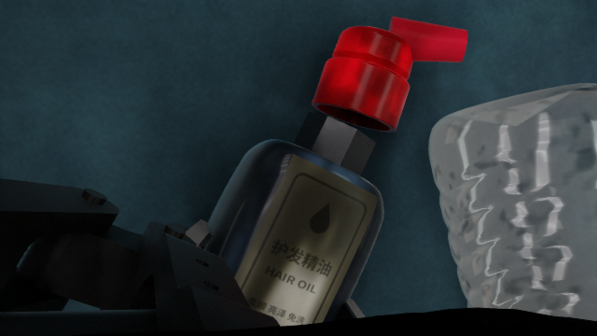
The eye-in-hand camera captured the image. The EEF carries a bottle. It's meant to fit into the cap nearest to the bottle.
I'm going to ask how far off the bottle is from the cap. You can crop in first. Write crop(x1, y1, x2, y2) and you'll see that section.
crop(170, 26, 480, 336)
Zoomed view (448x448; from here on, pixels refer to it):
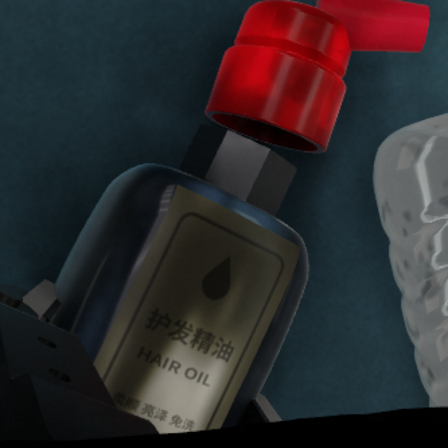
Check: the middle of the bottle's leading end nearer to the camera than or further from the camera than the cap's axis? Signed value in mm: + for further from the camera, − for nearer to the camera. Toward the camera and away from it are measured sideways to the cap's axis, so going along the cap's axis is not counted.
-8.7
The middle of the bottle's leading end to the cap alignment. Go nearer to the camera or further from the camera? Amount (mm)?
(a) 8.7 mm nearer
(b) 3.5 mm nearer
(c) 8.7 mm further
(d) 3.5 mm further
c
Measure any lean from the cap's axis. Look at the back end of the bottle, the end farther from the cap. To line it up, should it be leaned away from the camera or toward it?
Away
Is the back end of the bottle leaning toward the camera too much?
Yes
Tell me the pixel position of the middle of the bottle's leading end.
[248, 149]
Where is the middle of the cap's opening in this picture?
[264, 132]
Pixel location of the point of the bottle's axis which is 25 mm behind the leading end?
[202, 246]
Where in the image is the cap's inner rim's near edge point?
[267, 123]
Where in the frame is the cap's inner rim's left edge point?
[211, 116]
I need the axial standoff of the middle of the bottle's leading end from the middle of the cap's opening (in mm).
6.4
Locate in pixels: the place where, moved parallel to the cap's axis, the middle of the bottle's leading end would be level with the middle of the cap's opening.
[256, 124]
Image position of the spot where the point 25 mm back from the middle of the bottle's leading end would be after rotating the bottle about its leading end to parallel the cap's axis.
[214, 251]
